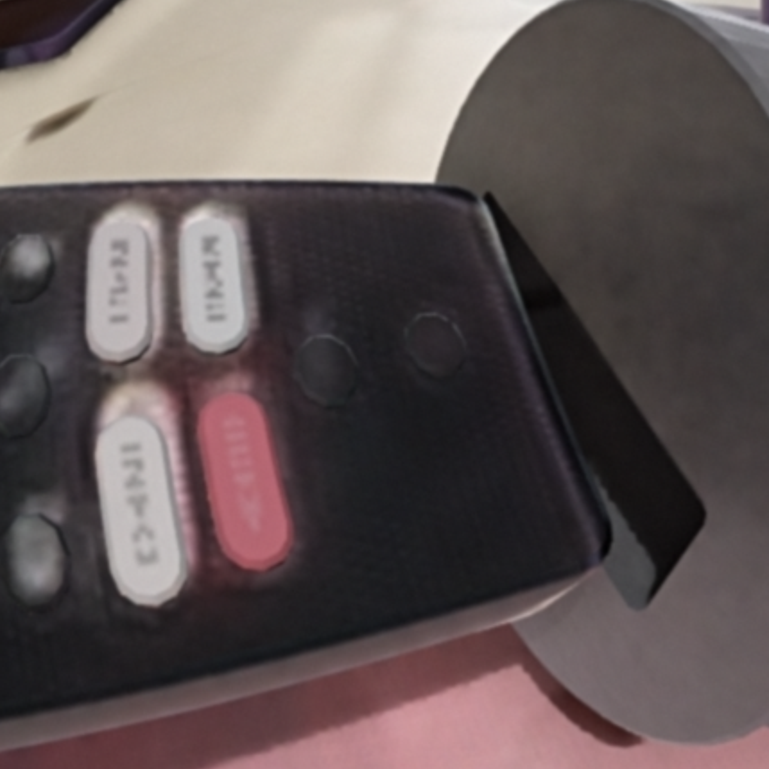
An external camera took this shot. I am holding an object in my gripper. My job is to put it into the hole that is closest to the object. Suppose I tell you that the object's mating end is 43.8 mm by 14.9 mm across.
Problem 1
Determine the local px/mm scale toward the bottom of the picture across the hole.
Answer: 9.7
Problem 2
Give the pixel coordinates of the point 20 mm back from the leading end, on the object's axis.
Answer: [329, 407]
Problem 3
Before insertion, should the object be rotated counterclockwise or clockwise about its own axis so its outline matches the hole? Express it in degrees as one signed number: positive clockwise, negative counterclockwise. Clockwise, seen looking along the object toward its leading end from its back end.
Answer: -13.2
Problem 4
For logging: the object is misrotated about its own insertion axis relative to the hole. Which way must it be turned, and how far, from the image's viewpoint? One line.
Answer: counterclockwise 13.2 degrees
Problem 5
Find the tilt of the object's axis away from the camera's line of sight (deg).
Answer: 62.7
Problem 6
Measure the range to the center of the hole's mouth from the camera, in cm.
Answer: 7.9 cm
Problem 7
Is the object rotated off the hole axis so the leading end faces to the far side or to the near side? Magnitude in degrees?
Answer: 0.6 degrees to the far side
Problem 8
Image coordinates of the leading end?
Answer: [518, 385]
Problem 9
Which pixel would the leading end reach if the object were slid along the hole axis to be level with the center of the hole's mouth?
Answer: [548, 380]
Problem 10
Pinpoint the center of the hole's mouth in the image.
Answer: [549, 385]
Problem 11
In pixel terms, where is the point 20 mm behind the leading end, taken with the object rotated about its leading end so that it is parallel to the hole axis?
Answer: [330, 416]
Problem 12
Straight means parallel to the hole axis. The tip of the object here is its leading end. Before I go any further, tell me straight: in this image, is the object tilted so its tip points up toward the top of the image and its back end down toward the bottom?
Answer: No
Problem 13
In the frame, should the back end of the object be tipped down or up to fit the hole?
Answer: down
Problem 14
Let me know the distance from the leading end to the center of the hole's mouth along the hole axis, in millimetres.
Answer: 3.5
